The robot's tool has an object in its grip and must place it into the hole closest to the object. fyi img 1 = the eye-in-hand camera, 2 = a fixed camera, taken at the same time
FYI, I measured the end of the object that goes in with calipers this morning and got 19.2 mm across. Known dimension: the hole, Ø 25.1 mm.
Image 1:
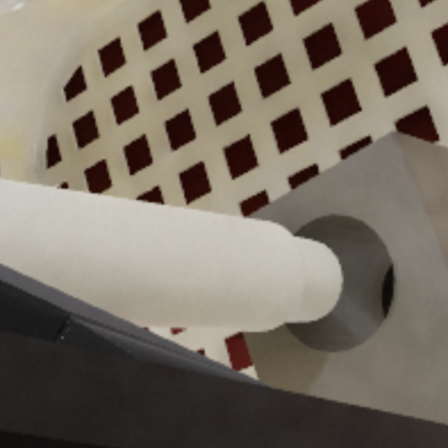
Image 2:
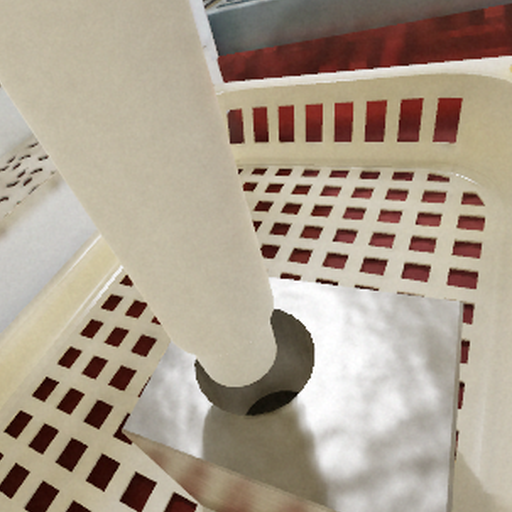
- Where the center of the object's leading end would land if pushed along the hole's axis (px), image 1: [320, 282]
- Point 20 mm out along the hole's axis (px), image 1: [269, 274]
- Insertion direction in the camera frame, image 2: [0.27, 0.68, 0.68]
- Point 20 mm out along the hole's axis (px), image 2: [227, 293]
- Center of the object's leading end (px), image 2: [238, 351]
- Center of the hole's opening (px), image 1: [332, 283]
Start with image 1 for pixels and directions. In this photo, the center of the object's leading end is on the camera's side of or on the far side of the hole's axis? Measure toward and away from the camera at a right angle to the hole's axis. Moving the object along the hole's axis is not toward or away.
Far side
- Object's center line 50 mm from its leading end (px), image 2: [127, 110]
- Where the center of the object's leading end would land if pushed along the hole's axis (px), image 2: [244, 363]
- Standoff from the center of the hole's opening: 4.5 mm
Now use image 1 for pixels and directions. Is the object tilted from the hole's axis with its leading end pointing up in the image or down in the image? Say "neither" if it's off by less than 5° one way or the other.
neither
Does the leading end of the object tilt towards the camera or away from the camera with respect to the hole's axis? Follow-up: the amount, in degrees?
Towards, 1°
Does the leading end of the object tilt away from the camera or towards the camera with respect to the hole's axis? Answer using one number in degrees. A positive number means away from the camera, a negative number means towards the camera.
-1
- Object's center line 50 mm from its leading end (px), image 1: [122, 262]
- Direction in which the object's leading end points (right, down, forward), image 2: [0.28, 0.67, 0.69]
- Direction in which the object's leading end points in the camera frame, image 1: [0.70, 0.09, 0.71]
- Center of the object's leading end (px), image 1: [307, 280]
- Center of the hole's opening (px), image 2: [252, 355]
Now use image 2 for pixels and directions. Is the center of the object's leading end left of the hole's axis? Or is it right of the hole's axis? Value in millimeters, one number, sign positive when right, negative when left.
-2.3
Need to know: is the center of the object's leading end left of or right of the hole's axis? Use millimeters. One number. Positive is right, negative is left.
-2.3
